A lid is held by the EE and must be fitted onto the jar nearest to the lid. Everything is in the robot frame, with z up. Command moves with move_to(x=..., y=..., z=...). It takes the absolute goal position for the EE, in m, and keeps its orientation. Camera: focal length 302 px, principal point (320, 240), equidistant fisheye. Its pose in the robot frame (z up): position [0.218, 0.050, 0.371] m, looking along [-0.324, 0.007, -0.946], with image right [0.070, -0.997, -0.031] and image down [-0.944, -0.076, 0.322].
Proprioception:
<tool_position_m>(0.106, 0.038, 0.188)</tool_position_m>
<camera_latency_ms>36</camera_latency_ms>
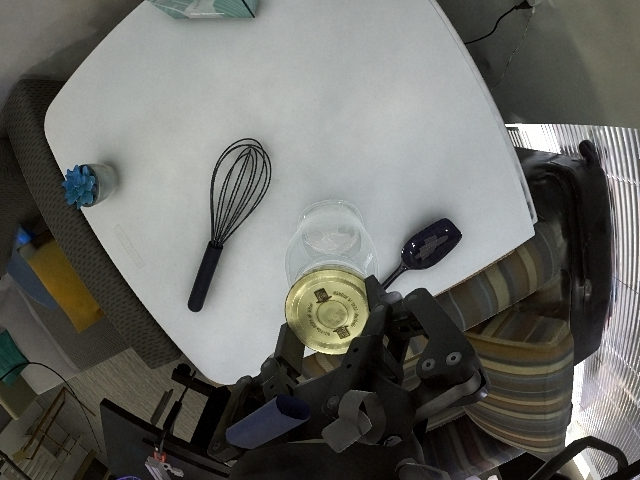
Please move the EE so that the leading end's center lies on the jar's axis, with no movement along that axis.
move_to(x=0.106, y=0.039, z=0.188)
